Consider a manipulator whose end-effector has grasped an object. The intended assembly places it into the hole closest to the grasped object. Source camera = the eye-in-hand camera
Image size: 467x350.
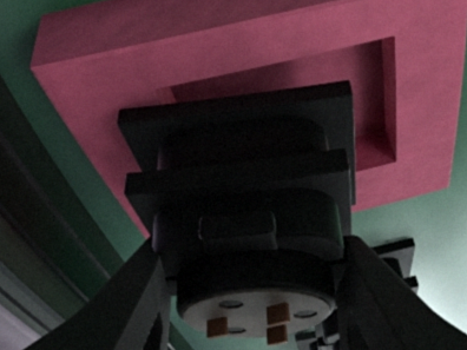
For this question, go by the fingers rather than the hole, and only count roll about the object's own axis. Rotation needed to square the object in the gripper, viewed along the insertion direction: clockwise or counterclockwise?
Clockwise
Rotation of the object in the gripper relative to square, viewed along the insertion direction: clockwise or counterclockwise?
Counterclockwise
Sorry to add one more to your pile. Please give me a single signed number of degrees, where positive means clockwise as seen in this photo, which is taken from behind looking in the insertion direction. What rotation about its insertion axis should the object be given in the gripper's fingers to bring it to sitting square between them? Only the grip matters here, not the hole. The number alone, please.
9.4
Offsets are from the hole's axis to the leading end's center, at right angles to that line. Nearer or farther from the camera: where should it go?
nearer
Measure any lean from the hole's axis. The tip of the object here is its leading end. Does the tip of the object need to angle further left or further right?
Further left
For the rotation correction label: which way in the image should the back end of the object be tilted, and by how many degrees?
Right, 4.4°
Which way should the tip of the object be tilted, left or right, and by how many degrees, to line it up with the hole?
Left, 4.4 degrees
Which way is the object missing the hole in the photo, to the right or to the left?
It's missing it to the left.
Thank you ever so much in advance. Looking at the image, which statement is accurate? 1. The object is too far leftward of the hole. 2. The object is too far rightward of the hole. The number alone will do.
1
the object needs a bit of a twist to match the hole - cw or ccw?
ccw
